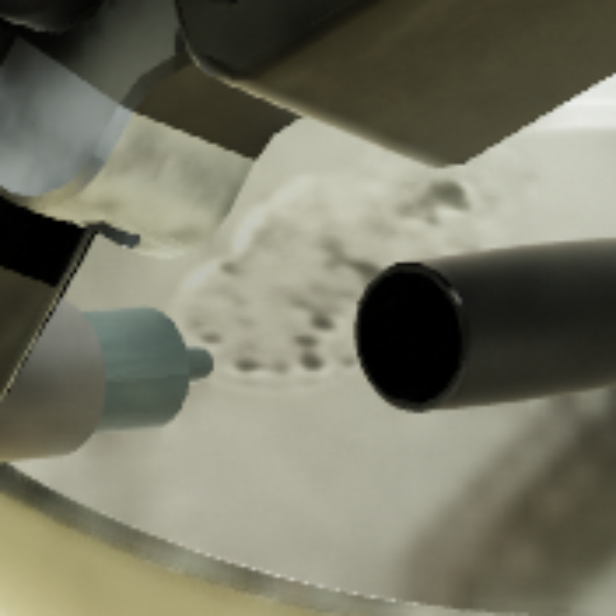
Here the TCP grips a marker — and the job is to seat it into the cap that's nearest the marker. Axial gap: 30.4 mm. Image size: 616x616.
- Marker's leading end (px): x=209, y=362
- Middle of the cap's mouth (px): x=409, y=337
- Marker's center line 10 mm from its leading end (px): x=114, y=370
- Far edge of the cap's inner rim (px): x=359, y=344
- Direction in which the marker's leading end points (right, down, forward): [0.65, -0.09, 0.75]
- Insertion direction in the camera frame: [0.59, -0.12, 0.80]
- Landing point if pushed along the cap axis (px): x=459, y=330
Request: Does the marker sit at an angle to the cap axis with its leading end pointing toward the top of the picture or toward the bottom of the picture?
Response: Down
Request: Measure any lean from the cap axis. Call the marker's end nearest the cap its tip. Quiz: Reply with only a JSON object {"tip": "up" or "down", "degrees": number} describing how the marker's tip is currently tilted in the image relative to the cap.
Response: {"tip": "down", "degrees": 2}
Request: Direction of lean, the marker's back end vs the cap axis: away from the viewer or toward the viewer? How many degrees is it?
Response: 4° away
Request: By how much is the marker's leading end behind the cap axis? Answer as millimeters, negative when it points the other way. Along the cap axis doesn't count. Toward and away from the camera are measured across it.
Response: -5.3
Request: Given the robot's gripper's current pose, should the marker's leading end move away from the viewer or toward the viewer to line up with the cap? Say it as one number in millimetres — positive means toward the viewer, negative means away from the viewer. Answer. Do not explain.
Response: -5.3
